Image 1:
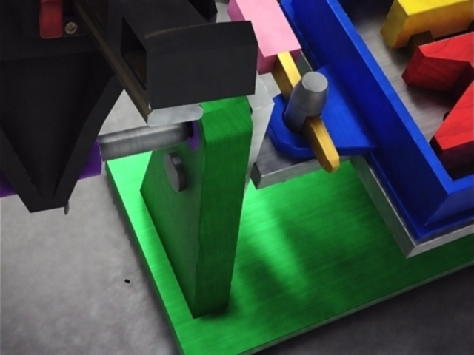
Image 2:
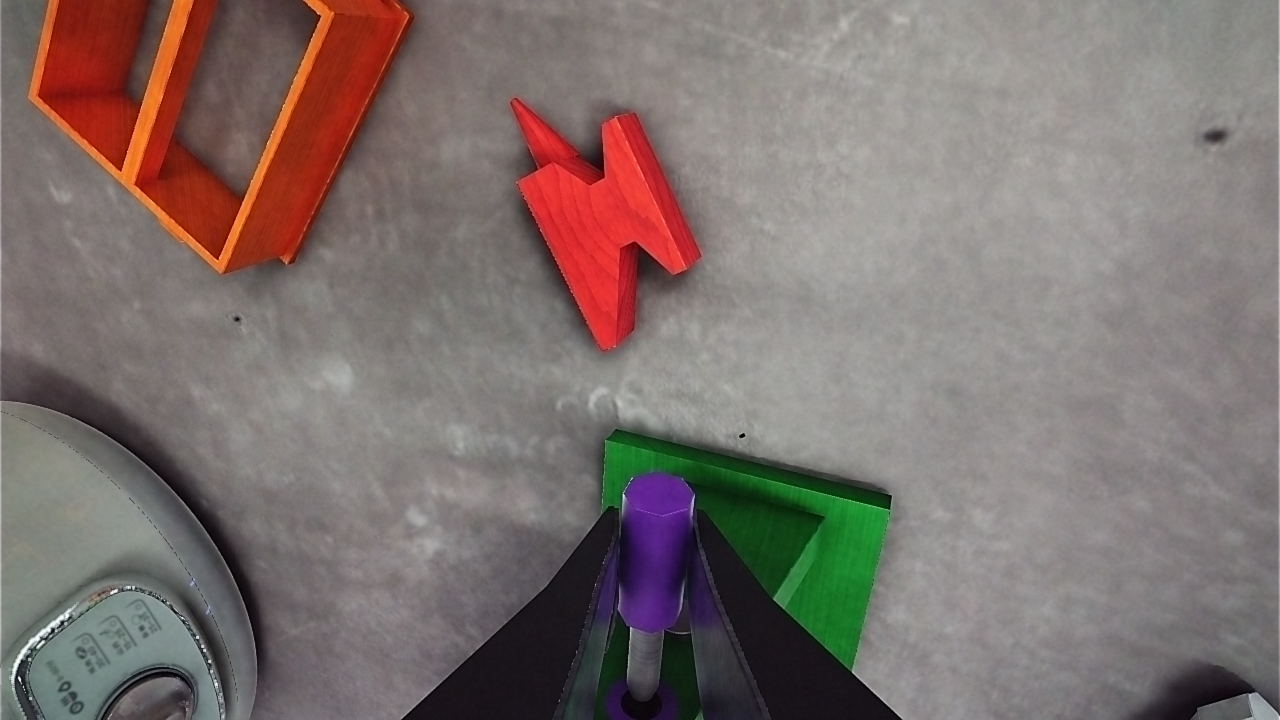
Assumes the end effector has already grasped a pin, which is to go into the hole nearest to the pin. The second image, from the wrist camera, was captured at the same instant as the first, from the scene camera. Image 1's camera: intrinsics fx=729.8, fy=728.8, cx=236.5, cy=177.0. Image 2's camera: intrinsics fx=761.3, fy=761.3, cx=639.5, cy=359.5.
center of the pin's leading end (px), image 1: [185, 130]
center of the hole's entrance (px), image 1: [187, 122]
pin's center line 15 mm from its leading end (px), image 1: [139, 140]
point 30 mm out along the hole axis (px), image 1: [93, 151]
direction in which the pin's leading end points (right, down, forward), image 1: [0.89, -0.23, 0.39]
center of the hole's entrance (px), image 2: [641, 703]
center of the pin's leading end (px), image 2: [641, 692]
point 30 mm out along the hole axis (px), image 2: [648, 606]
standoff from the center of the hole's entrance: 1 mm
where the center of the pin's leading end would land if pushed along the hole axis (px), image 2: [641, 694]
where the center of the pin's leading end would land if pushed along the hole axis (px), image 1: [188, 129]
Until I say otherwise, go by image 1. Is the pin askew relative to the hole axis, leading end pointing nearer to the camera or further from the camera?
further
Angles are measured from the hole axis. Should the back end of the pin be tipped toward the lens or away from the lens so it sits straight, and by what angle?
Away from the lens, 4°
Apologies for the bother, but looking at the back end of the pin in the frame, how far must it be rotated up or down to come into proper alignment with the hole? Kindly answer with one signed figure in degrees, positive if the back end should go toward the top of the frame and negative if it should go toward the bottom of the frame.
-5°
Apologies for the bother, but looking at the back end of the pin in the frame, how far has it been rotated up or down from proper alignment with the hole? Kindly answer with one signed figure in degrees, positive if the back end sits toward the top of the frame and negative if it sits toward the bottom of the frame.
+5°
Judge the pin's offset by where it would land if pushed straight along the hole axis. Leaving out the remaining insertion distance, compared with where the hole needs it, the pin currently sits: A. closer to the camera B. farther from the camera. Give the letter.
B
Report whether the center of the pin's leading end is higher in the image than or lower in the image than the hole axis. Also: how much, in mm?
2 mm lower
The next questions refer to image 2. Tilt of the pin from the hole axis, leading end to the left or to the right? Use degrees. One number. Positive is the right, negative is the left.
0
